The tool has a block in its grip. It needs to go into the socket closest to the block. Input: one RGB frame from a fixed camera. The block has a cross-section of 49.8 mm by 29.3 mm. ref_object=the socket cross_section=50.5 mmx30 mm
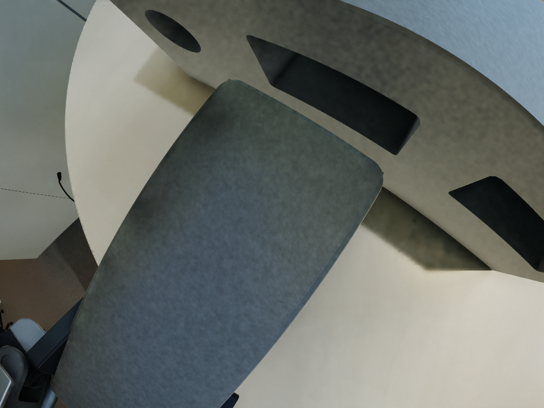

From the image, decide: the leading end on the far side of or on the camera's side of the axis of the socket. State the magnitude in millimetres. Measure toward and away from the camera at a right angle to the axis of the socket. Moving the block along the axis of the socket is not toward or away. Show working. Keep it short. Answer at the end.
Leading end at [305, 135], socket at [328, 95]
Gap along the axis ≈ 12.4 mm
Pushed straight in, it lands at [327, 103]
Its miss has a component of 7.6 px away from the camera
Scale that way ≈ 1.26 px/mm
Offset = 7.6 / 1.26 = 6.0 mm
Answer: far side, 6.0 mm
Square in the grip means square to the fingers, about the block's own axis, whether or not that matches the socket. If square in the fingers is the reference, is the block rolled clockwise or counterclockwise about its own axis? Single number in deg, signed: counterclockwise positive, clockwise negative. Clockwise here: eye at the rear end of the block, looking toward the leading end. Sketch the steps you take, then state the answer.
Across its leading end, its midline runs from [243, 98] to [370, 178]
Square in the fingers, that would run from [243, 98] to [370, 178]
So it's rolled about 0°
Answer: 0
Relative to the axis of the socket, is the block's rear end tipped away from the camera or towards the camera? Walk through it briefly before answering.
If it were straight, the block would be seen about 77° from end-on
It's seen about 70° from end-on
Its rear end leans 77 - 70 = 7° towards the camera, so its leading end points away from the camera
Answer: towards
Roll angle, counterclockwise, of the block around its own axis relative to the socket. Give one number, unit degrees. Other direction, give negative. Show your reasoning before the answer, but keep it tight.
Across its leading end, its midline runs from [243, 98] to [370, 178]
Matched to the socket, that would run from [245, 103] to [373, 175]
So it's rolled about 9° clockwise
Answer: -9
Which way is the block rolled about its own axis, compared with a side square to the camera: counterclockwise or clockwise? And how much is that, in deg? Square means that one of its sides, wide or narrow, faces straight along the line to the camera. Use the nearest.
counterclockwise, 8°
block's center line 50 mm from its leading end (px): [206, 276]
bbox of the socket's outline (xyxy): [243, 33, 423, 156]
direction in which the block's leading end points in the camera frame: [0.57, -0.82, 0.07]
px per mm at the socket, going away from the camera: 1.4
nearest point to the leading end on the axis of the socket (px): [304, 129]
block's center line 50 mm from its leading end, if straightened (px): [213, 272]
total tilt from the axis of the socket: 7°
